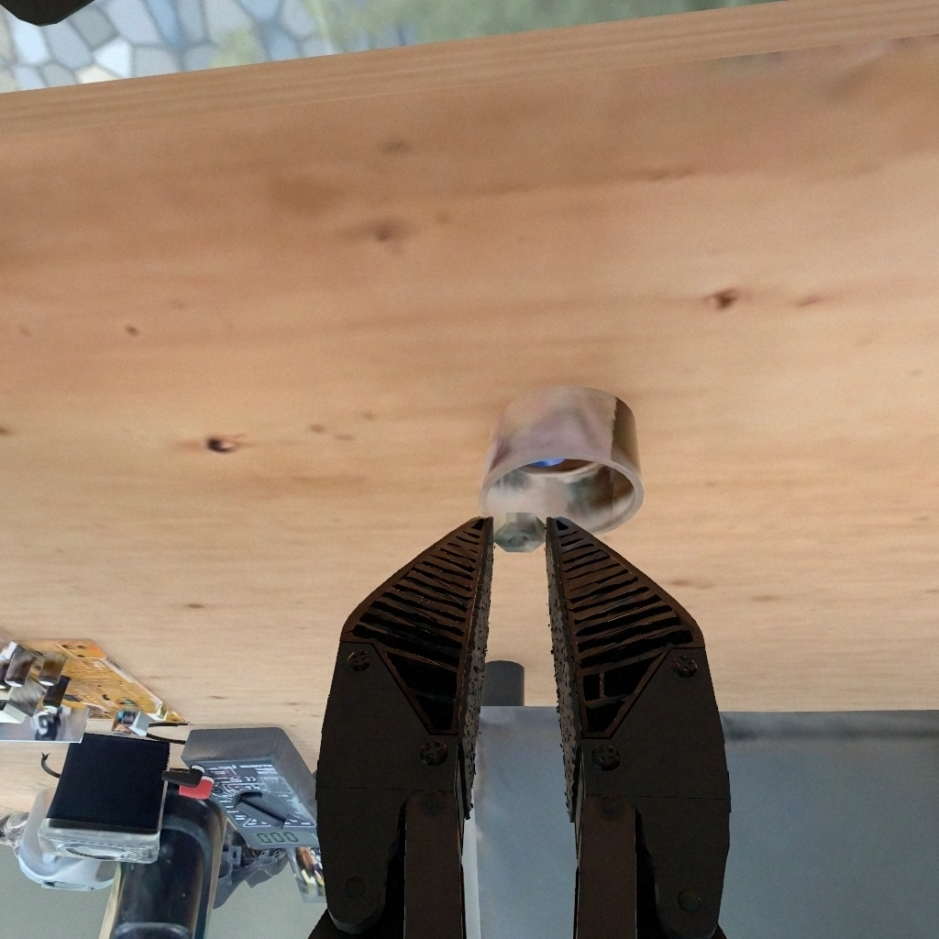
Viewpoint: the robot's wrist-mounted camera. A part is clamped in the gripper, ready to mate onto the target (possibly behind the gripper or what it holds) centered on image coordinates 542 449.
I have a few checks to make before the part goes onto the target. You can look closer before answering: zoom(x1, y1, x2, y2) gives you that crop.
zoom(440, 390, 600, 550)
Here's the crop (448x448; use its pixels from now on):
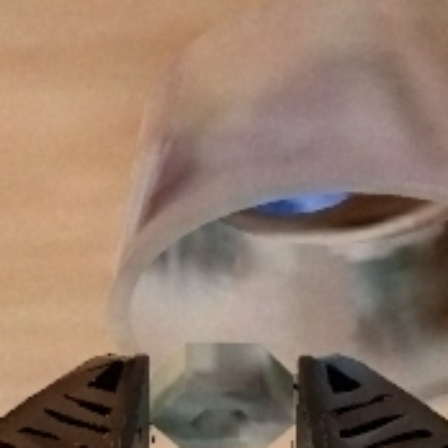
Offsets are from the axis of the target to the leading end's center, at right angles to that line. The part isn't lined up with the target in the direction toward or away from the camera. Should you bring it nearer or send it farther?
Nearer
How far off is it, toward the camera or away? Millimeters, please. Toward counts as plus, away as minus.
-0.7 mm
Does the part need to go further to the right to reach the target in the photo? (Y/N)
Y
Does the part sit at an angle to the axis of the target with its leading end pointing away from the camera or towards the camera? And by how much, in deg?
away, 0.8°
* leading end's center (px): (222, 375)
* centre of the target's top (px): (287, 167)
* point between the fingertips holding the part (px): (223, 382)
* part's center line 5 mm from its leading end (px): (222, 423)
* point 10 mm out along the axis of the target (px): (288, 252)
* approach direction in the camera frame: [0.04, -0.82, 0.57]
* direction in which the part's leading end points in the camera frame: [0.04, -0.81, 0.58]
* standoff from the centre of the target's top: 23.0 mm
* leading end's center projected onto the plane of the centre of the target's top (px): (223, 171)
